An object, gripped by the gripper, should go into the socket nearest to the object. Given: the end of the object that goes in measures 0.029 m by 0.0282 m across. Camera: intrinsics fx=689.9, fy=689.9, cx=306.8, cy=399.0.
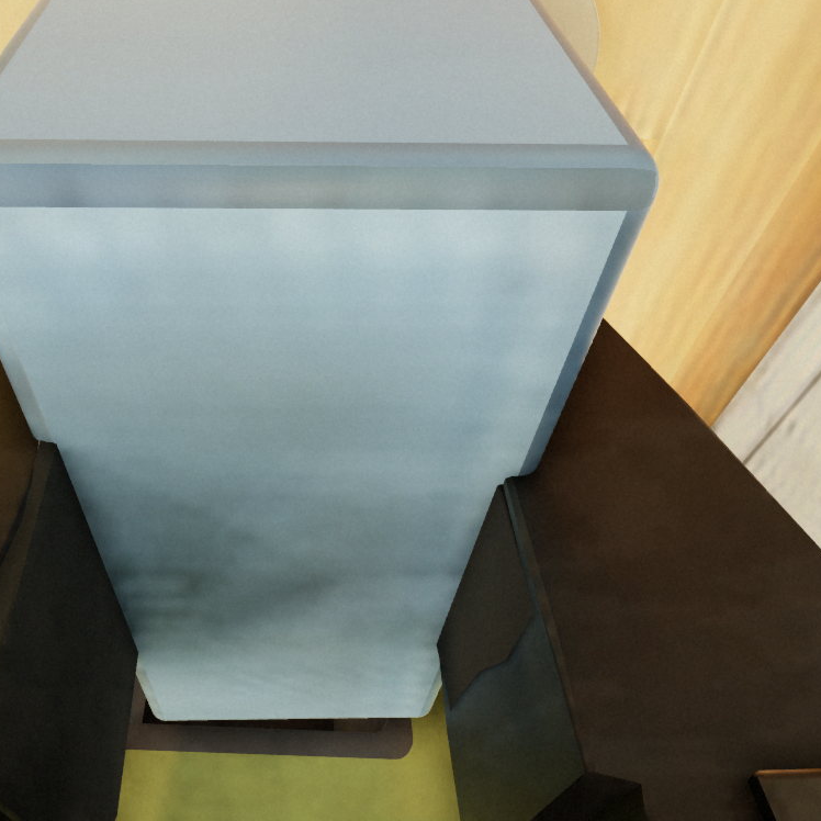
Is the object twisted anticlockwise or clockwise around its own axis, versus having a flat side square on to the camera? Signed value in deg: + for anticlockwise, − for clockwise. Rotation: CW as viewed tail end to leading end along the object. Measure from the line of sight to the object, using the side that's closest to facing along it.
1
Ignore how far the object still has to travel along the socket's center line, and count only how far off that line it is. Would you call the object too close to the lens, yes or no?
Yes
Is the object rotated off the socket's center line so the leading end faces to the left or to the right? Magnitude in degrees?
6° right
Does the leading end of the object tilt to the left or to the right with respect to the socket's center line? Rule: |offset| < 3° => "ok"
Right
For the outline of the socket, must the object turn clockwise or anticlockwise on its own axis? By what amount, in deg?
1° clockwise
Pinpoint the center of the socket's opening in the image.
(260, 595)
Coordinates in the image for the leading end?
(292, 591)
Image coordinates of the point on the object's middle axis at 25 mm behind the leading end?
(294, 456)
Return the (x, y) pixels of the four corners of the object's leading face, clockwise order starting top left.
(181, 488), (400, 488), (431, 722), (151, 725)
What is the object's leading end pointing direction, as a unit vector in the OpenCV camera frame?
[-0.02, 0.68, 0.73]
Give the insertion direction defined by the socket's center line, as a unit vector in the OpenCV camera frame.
[-0.13, 0.67, 0.73]
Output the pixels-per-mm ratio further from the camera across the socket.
7.6
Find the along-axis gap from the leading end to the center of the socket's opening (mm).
5.9
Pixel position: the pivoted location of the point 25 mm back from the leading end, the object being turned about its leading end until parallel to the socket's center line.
(325, 458)
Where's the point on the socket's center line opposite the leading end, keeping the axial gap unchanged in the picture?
(264, 572)
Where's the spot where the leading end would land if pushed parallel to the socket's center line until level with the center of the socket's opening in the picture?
(286, 614)
